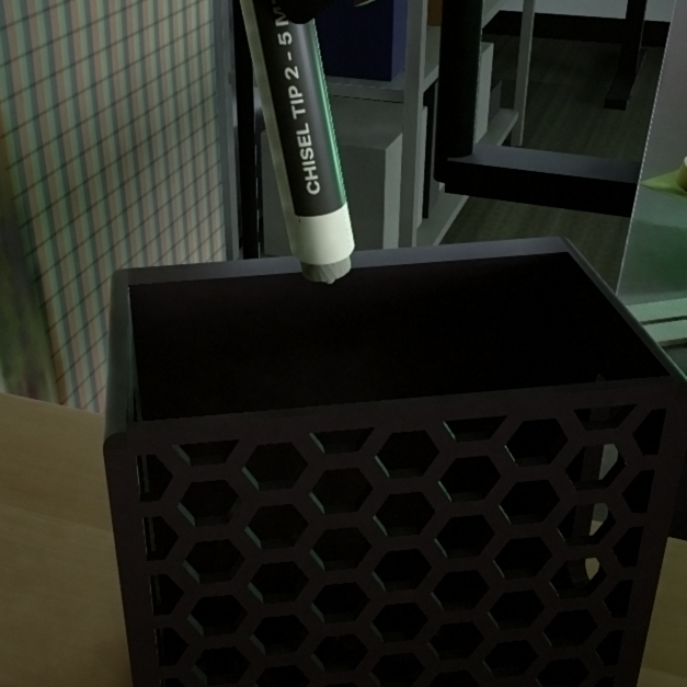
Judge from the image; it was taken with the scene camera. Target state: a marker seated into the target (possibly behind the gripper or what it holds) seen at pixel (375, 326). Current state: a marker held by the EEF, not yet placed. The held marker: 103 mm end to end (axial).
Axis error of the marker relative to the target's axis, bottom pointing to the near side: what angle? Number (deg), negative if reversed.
-1
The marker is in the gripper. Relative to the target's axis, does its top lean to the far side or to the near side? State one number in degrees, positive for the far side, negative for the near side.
-1
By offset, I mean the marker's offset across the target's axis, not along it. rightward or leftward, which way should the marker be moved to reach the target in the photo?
rightward
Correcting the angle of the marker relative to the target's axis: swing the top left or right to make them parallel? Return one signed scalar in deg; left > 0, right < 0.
-9
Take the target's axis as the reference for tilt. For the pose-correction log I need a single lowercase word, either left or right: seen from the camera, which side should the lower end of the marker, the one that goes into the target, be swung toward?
left
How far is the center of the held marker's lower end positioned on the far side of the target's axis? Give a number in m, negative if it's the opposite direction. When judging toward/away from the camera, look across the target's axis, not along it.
0.018
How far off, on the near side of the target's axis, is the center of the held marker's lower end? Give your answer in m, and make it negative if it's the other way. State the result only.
-0.018
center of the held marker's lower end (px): [329, 283]
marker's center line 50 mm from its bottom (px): [297, 107]
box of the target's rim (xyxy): [125, 251, 672, 423]
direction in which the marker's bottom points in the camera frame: [0.19, 0.86, 0.48]
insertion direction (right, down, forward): [0.03, 0.88, 0.48]
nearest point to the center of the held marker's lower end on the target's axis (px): [375, 318]
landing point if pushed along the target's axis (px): [329, 290]
